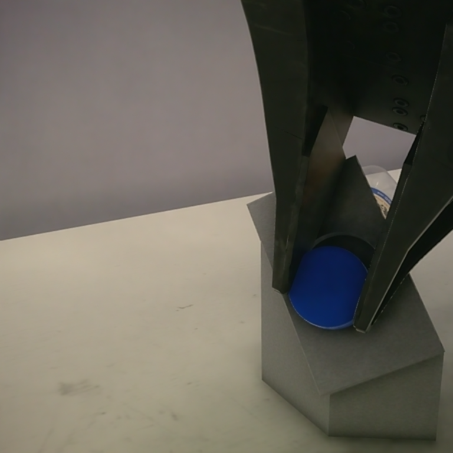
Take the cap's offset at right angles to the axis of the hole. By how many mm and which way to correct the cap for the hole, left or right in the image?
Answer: 3.0 mm right

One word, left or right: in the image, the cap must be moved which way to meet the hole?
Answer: right

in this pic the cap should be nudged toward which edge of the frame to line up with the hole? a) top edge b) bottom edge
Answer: a

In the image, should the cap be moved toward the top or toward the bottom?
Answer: Top
